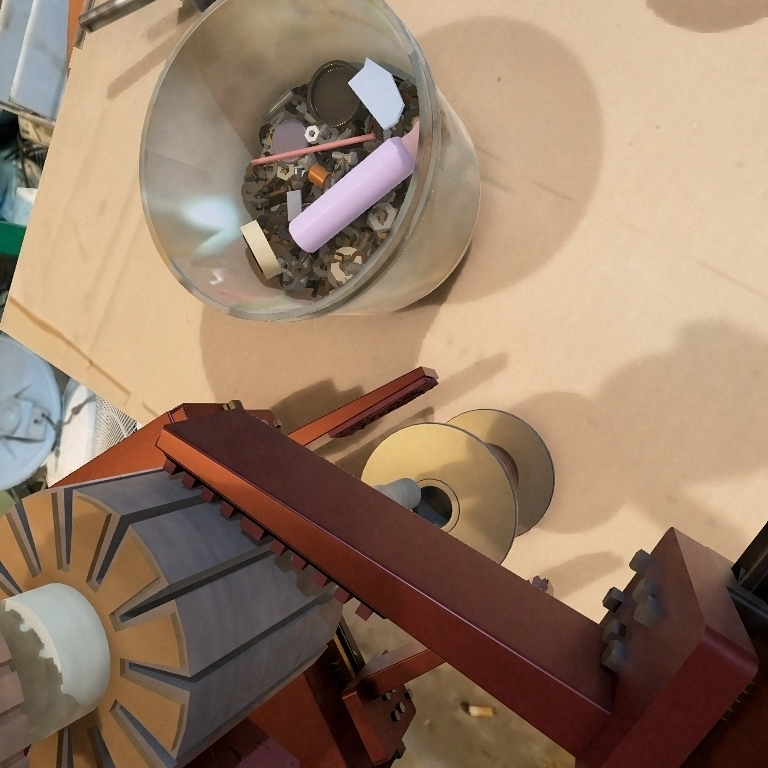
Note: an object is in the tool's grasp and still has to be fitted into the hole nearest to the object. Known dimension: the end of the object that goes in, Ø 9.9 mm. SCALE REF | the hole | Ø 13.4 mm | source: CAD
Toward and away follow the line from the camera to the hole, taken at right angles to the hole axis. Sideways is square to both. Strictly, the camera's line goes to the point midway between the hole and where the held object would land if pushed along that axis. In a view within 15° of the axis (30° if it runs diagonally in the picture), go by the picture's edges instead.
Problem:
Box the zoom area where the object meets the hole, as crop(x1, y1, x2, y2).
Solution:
crop(350, 420, 500, 570)
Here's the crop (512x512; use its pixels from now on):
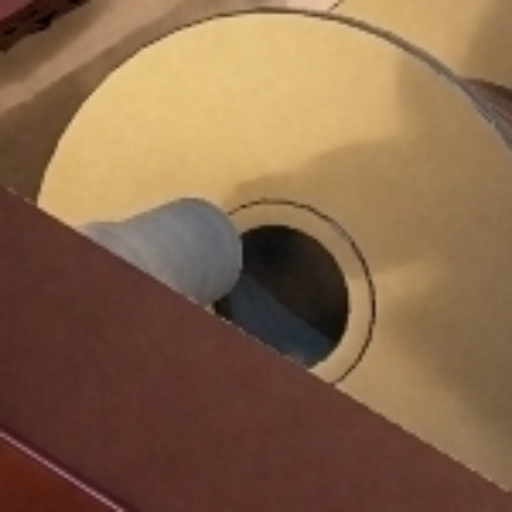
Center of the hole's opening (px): (279, 298)
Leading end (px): (197, 248)
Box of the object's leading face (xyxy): [150, 196, 246, 301]
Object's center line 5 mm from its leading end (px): (175, 258)
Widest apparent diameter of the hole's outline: 147 px
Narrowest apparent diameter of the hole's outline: 129 px
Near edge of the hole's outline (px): (338, 267)
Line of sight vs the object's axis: 27 degrees
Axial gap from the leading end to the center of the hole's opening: 7.2 mm
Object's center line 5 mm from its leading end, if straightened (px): (175, 259)
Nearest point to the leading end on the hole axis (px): (251, 315)
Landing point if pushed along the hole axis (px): (227, 234)
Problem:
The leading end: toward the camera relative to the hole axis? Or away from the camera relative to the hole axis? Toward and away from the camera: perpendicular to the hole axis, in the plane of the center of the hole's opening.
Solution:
Away
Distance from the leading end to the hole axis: 7.9 mm
